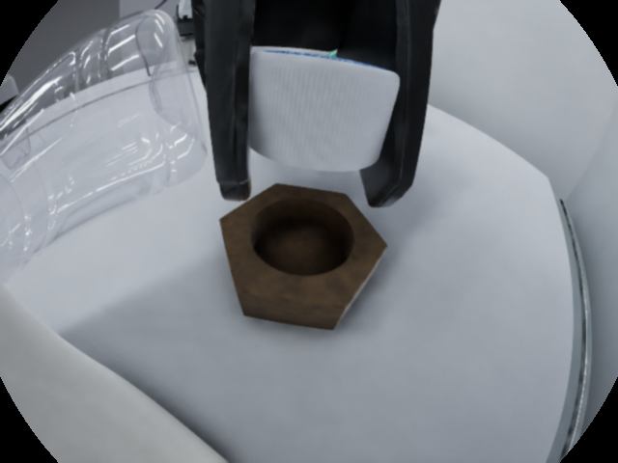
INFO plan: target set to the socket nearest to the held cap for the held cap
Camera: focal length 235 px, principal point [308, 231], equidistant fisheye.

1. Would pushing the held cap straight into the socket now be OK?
Yes. It's lined up and straight, so push it straight in.

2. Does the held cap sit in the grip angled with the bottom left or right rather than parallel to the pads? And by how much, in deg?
1° left
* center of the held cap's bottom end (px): [313, 138]
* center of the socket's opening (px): [302, 231]
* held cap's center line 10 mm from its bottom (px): [320, 95]
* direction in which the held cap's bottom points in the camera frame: [-0.13, 0.71, 0.70]
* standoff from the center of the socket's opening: 29.4 mm
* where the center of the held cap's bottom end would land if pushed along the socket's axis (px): [302, 230]
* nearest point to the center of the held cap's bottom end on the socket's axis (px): [314, 138]
